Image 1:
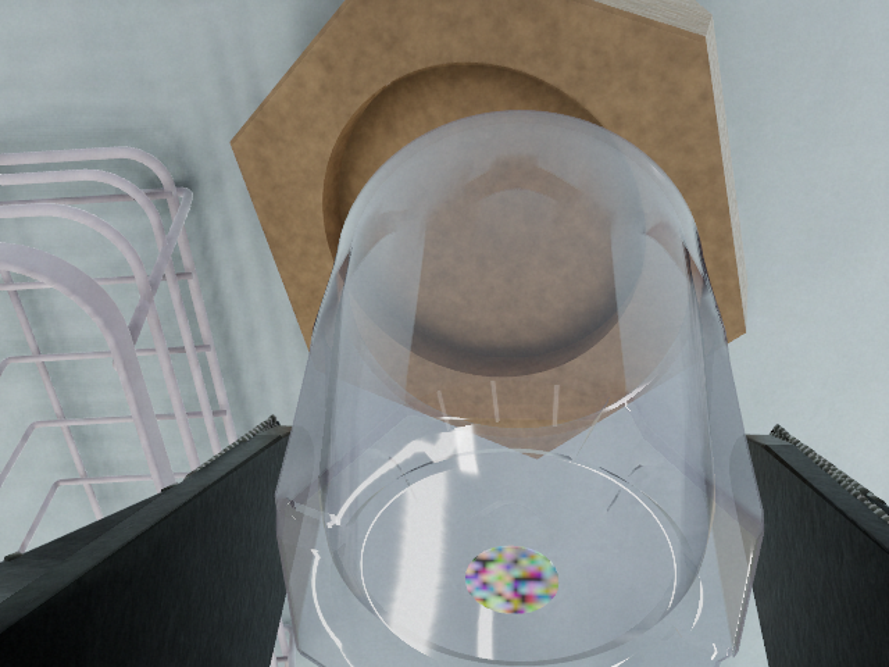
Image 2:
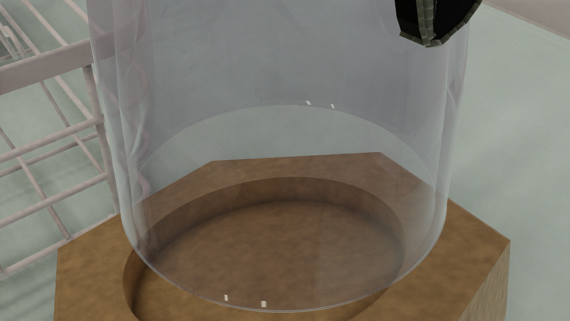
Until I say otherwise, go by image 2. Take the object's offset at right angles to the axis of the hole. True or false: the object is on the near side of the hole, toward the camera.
True
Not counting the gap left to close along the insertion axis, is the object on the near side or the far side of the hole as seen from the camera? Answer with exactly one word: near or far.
near
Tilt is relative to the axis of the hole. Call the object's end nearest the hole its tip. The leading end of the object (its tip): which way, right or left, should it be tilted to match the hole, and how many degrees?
Right, 6.0°
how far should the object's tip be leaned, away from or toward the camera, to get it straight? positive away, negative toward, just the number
-11.8°
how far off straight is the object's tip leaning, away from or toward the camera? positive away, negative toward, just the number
+11.8°
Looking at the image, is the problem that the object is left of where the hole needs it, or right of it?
It's right of it.
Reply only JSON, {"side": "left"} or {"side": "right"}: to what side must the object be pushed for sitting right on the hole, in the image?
{"side": "left"}
